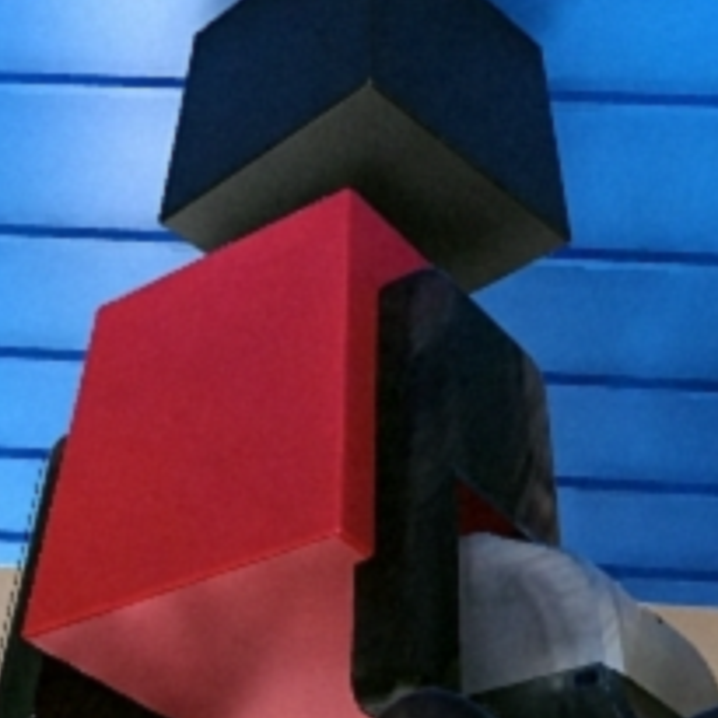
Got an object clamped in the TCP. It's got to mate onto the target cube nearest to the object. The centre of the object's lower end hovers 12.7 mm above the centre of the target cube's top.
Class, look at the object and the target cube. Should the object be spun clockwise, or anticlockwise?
anticlockwise
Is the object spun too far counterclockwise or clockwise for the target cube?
Clockwise
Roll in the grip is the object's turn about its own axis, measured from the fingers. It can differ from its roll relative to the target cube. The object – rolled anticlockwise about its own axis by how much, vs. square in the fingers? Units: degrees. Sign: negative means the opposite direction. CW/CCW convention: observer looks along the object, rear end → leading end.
-2
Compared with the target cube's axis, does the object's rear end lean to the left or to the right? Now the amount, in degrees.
0°
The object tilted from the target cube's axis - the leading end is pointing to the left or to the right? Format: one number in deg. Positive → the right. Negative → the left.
0
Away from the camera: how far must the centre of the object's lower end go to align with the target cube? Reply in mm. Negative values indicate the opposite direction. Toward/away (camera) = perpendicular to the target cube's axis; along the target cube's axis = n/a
-2
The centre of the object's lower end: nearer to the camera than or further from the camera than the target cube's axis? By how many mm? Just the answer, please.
further, 2 mm
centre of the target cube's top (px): [362, 233]
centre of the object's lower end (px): [316, 334]
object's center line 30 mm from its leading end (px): [302, 611]
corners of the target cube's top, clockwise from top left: [153, 223], [370, 77], [576, 243], [357, 358]
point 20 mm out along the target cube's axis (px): [359, 382]
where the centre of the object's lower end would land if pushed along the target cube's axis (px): [321, 244]
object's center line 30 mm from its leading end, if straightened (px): [301, 612]
